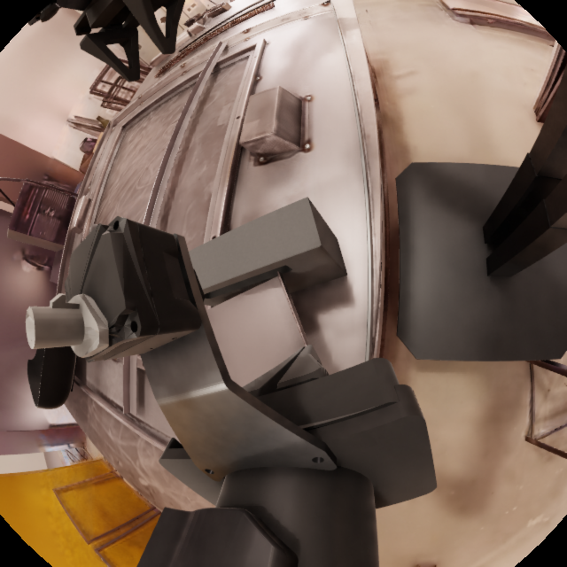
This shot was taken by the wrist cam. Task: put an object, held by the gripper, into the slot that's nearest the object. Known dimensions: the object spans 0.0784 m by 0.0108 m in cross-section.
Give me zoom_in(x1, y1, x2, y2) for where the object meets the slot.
zoom_in(120, 230, 330, 440)
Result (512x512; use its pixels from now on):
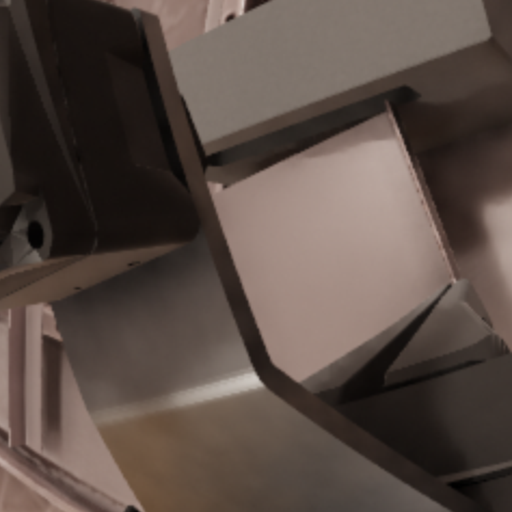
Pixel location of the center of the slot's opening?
x=299, y=131
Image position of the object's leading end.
x=285, y=155
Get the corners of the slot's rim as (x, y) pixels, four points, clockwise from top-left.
x=190, y=161, x=405, y=84, x=425, y=96, x=218, y=167
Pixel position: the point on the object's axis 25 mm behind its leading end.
x=309, y=229
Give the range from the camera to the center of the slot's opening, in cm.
19.4 cm
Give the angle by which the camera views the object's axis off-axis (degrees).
74
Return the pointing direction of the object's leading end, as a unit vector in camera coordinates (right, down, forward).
[-0.34, -0.90, 0.26]
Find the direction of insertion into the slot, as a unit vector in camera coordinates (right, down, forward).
[-0.18, -0.94, 0.29]
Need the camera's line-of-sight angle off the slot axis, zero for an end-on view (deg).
72
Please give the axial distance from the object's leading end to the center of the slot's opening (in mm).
6
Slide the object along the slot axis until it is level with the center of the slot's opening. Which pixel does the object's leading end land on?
x=282, y=137
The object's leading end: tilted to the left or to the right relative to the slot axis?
Left
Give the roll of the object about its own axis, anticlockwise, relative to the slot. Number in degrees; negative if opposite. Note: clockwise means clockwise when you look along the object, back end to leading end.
-4
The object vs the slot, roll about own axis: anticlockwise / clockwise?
Clockwise
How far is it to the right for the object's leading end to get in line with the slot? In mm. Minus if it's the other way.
5
